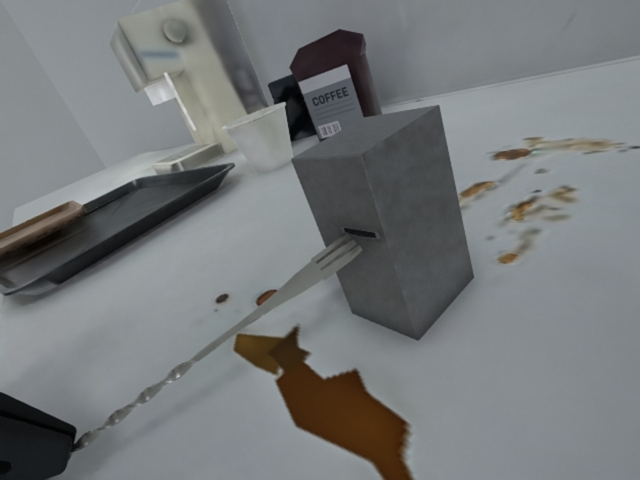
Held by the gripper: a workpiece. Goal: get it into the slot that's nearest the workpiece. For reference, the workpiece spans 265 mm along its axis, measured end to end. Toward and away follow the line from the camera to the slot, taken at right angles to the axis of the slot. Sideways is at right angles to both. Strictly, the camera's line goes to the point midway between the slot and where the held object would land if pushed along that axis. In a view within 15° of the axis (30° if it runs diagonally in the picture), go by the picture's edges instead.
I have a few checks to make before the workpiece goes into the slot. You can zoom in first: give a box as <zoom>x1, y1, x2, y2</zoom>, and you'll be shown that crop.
<zoom>220, 170, 410, 360</zoom>
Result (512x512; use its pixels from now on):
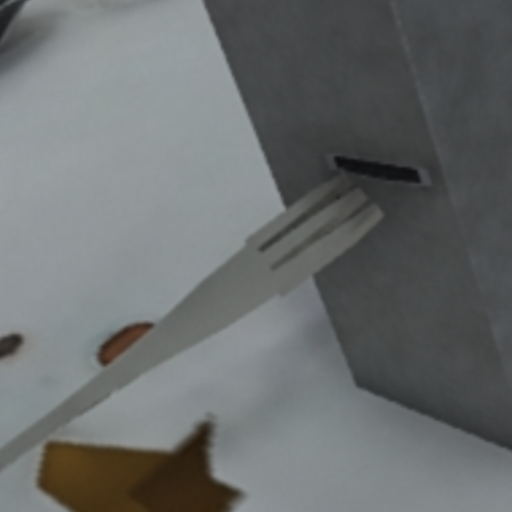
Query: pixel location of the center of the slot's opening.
(376, 170)
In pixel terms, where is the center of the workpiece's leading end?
(363, 193)
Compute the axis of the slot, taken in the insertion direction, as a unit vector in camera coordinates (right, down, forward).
[0.70, -0.52, 0.48]
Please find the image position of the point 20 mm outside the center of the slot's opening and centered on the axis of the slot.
(275, 250)
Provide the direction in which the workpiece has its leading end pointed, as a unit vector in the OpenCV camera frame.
[0.81, -0.58, 0.02]
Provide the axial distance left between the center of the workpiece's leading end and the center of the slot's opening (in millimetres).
4.9
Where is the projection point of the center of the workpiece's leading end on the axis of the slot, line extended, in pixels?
(352, 189)
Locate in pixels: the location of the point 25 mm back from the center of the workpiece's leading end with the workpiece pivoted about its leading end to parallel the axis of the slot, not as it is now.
(229, 300)
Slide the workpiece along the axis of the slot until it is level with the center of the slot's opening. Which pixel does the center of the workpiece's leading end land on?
(386, 174)
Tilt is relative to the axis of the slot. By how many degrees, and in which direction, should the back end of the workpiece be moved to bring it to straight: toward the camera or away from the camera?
27.4°, toward the camera
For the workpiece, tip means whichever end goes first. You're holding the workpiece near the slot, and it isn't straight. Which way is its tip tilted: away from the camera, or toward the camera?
toward
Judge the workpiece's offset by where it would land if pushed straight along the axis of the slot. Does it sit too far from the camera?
No.
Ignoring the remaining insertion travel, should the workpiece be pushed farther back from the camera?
Yes.
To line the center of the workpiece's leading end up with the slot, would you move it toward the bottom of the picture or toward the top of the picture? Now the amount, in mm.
1.3 mm up
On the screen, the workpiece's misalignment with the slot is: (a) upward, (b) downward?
(b) downward
